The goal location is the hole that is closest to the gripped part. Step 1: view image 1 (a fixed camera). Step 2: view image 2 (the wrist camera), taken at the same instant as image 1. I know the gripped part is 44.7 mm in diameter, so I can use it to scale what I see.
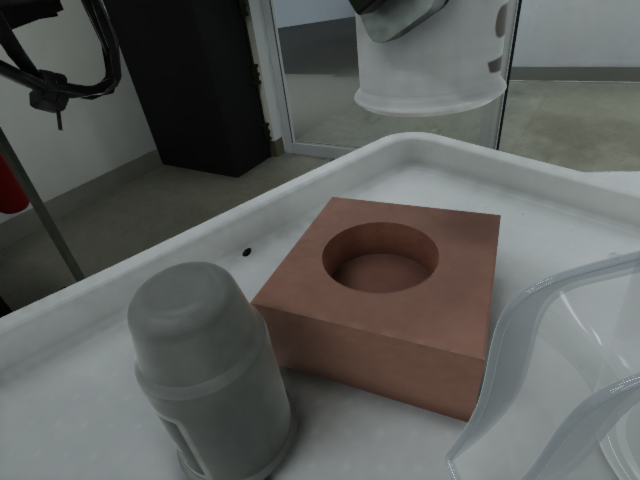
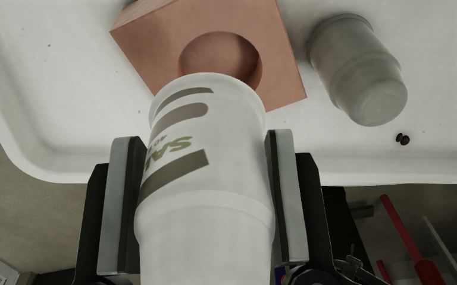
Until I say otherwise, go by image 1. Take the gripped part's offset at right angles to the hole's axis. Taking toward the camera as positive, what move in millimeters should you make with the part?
-5.4 mm
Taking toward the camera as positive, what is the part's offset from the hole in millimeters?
5.4 mm
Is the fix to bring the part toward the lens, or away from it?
Away from the lens, 5.4 mm.
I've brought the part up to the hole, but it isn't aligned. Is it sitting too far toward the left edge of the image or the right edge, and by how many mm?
The right edge, 16.5 mm
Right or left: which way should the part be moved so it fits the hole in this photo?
left
